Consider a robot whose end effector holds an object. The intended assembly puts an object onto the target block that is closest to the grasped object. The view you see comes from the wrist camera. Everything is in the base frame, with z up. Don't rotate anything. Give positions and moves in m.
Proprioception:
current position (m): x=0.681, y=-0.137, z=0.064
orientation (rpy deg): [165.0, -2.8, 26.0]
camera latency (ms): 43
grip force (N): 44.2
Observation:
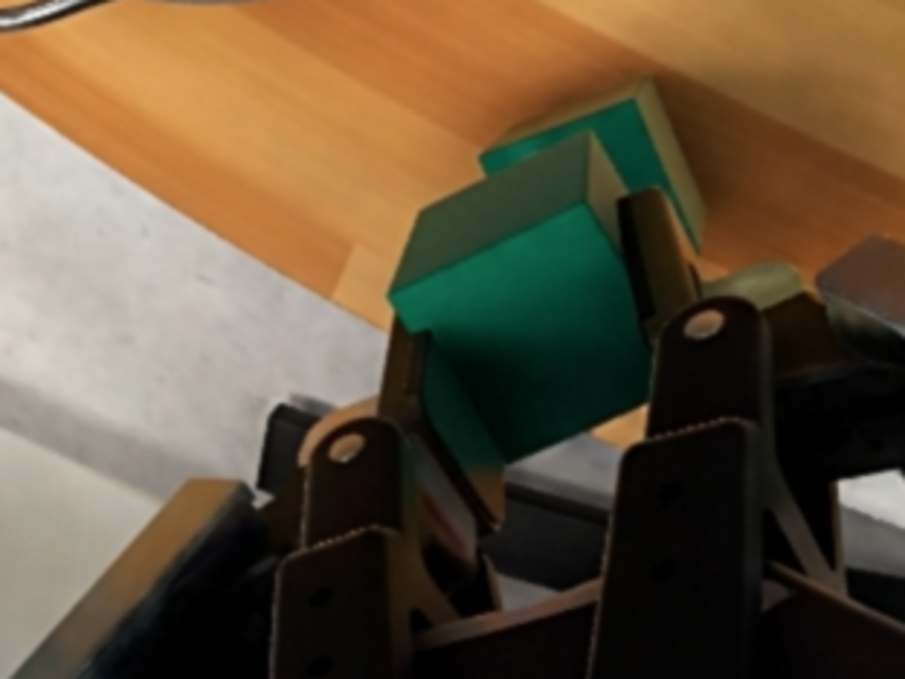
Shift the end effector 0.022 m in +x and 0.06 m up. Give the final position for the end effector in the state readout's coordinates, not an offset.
x=0.703, y=-0.137, z=0.124
